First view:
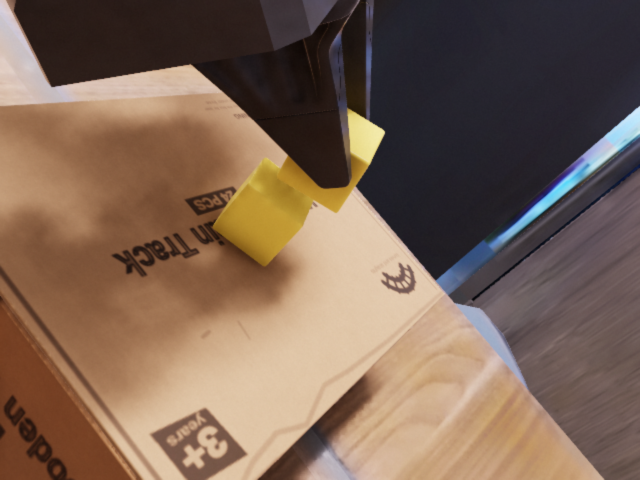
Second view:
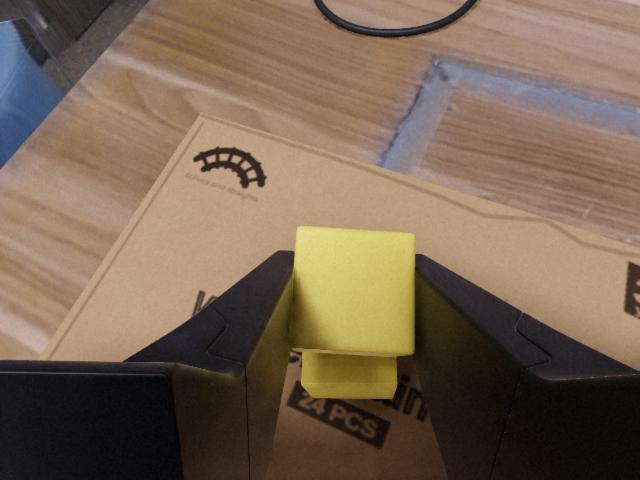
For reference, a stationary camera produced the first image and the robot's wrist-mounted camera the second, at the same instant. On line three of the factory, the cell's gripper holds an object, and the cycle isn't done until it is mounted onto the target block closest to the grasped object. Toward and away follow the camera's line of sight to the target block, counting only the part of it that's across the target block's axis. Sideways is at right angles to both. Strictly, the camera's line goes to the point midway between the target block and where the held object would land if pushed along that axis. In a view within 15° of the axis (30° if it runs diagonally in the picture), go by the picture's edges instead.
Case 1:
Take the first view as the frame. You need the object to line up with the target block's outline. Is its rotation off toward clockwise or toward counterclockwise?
It's off toward clockwise.

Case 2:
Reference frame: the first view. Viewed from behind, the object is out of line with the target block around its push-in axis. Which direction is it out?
Clockwise

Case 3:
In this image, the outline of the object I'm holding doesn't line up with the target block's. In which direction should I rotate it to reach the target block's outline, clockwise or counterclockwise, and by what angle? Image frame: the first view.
Counterclockwise, 2°.

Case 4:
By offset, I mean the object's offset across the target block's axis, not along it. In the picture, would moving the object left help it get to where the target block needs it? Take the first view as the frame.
Yes

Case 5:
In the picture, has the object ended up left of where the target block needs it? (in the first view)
No

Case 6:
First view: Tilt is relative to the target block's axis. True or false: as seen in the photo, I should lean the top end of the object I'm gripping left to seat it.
False

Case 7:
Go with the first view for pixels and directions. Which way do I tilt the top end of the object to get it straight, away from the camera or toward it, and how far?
Away from the camera, 9 degrees
